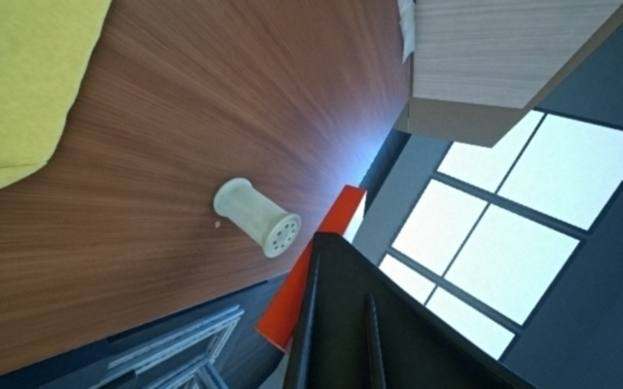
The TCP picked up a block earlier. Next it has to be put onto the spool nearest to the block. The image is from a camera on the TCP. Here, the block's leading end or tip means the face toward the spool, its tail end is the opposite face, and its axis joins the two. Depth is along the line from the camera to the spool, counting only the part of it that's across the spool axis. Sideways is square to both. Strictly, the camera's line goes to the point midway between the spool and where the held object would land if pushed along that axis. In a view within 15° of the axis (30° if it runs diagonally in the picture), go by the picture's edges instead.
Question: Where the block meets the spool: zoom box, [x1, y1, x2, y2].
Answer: [180, 130, 430, 380]
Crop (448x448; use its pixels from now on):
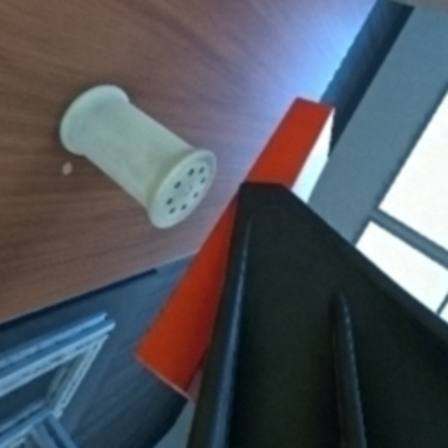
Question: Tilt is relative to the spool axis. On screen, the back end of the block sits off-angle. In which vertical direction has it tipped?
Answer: Up
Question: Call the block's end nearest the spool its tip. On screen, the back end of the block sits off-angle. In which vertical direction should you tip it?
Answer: Down
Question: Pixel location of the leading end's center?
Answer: [239, 218]
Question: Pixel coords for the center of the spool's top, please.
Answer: [187, 190]
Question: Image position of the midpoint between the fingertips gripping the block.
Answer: [266, 210]
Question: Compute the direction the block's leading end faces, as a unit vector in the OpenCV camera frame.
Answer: [-0.87, -0.29, 0.40]
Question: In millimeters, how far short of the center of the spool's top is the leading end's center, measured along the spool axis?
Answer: 20 mm
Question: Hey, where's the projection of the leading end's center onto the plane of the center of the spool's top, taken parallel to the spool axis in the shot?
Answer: [192, 183]
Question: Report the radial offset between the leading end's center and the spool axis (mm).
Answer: 3 mm
